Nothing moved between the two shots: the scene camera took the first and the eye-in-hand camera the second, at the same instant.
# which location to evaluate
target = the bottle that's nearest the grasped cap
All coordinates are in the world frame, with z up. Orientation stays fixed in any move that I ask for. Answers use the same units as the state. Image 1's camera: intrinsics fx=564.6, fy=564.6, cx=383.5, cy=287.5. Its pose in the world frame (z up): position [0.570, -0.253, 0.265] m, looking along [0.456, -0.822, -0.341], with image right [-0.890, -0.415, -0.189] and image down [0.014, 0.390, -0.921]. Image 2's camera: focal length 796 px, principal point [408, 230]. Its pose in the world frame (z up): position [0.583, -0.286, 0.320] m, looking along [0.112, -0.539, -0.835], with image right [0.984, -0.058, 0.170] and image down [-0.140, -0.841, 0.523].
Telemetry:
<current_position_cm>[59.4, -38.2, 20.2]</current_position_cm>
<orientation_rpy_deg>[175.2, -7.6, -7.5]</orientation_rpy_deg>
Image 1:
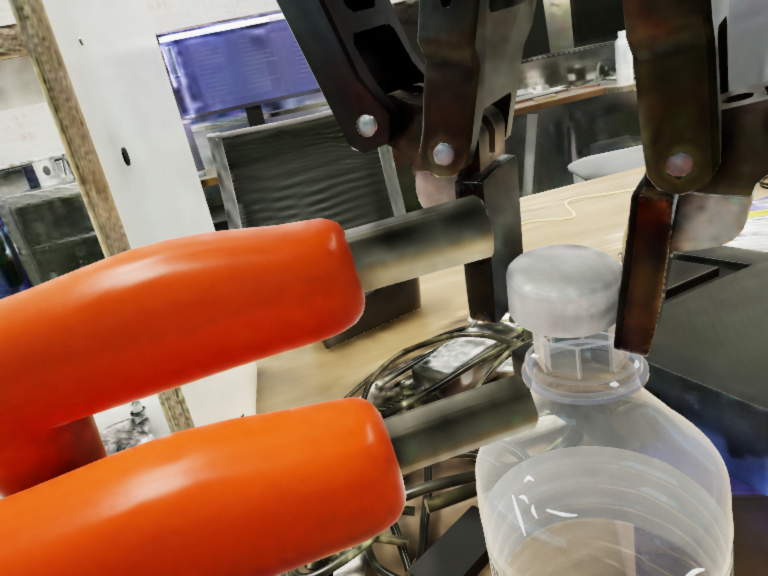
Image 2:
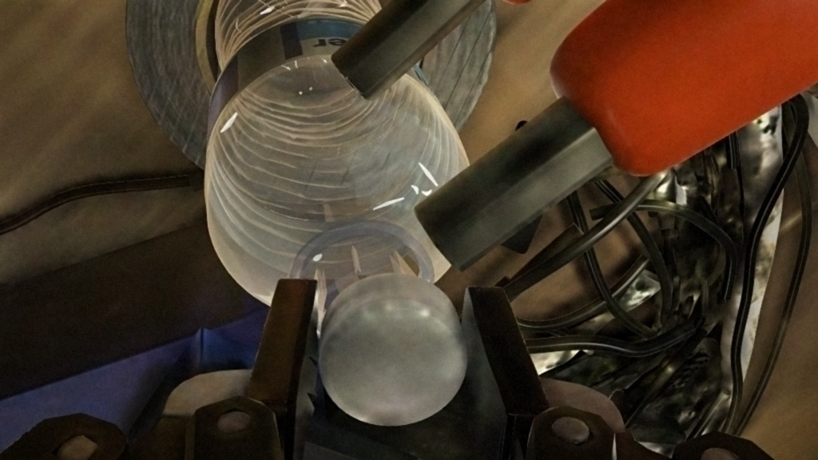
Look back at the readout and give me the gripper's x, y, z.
[59.4, -38.2, 20.2]
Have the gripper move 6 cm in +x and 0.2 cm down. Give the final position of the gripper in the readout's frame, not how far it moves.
[65.4, -38.2, 20.0]
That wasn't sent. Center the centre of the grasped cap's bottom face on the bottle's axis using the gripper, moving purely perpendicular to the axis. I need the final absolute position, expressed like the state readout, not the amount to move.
[59.1, -38.0, 20.2]
